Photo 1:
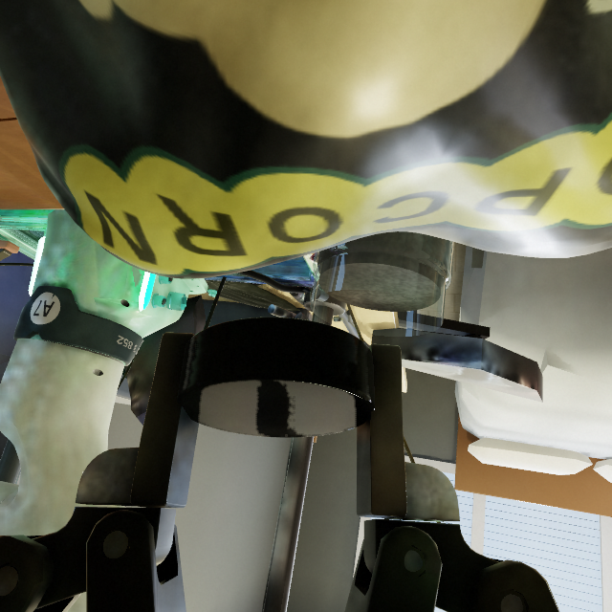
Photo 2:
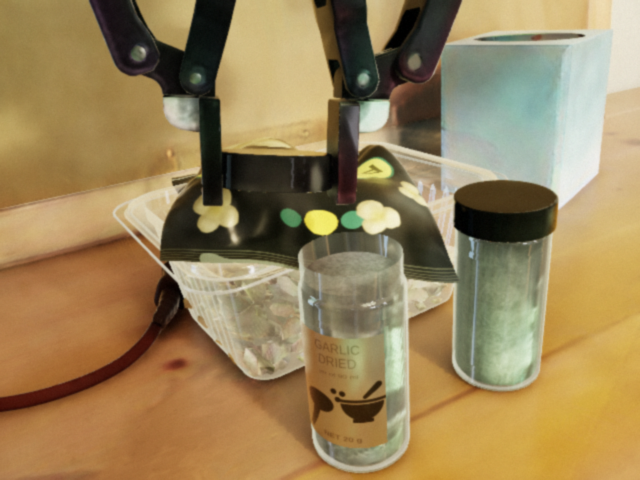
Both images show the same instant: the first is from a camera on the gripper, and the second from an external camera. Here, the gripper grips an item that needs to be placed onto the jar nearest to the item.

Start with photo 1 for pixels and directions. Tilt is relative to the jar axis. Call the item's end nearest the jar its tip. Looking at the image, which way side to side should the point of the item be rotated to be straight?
Right
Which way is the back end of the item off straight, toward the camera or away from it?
Toward the camera, by 10.6°.
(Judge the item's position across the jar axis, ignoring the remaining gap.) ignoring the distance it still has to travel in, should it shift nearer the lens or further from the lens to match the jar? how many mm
further from the lens, 22 mm
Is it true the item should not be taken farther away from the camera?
No
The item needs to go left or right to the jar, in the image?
Right
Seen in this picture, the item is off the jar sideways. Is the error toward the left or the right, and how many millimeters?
Toward the left, 23 mm
